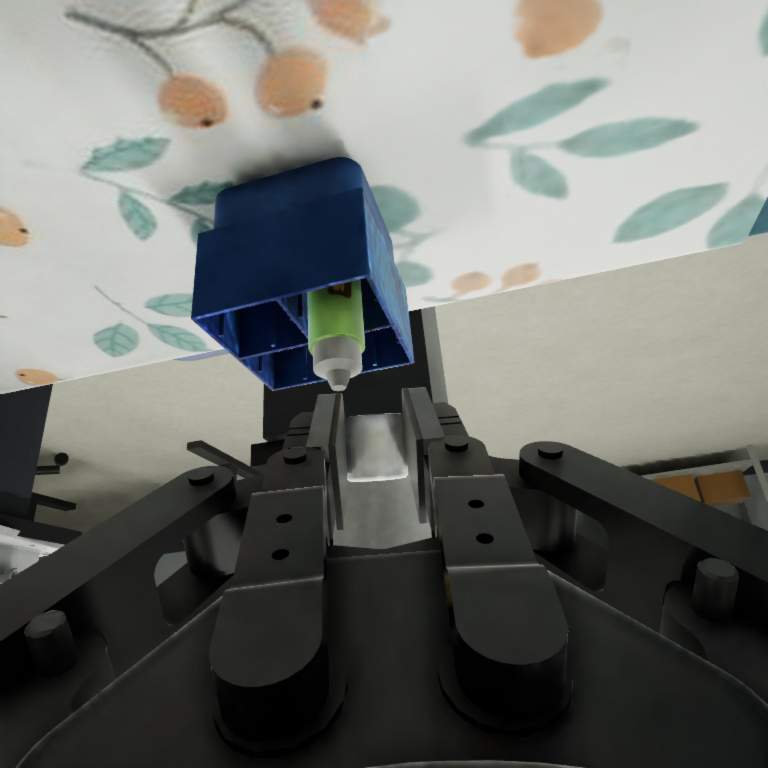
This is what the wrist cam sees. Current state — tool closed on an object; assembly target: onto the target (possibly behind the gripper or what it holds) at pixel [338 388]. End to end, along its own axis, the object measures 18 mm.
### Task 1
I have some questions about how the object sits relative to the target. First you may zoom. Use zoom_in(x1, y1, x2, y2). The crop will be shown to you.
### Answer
zoom_in(290, 350, 460, 520)
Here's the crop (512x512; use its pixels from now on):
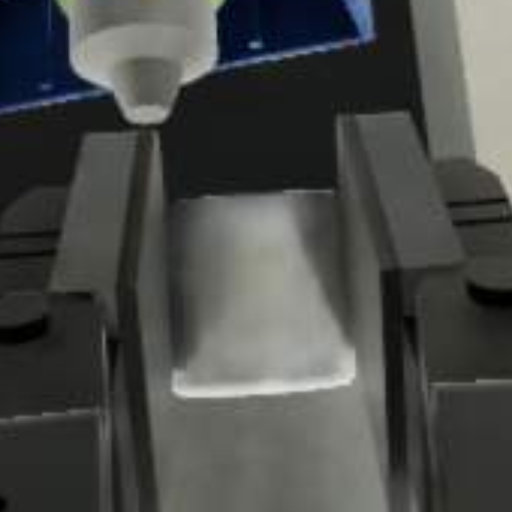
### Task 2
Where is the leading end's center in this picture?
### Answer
(250, 198)
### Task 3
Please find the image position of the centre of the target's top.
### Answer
(147, 114)
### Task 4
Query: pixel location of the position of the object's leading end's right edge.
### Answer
(341, 192)
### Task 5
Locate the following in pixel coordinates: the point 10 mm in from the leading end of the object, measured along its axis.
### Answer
(257, 302)
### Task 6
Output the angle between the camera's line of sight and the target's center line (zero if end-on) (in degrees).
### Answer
64.9°
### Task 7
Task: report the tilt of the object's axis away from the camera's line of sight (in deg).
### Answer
86.4°
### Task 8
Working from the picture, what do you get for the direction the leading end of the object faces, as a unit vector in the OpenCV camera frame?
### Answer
[-0.07, -0.99, 0.12]
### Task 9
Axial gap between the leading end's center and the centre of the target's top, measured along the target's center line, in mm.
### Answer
11 mm
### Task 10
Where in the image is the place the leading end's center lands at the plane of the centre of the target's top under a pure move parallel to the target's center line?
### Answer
(243, 98)
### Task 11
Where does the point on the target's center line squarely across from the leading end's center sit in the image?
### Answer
(151, 214)
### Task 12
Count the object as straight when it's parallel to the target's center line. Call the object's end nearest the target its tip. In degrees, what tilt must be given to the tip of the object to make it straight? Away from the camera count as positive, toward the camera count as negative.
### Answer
+18.3°
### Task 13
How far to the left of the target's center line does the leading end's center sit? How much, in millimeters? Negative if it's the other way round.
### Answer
-10
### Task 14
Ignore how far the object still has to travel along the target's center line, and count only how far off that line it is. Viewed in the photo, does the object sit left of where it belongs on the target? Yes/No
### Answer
No
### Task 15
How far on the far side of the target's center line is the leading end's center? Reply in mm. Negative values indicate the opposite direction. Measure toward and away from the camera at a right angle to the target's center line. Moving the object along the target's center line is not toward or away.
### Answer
-2
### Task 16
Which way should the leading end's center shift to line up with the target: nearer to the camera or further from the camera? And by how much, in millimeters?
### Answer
further, 2 mm
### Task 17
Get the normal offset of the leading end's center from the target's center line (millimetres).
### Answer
10 mm
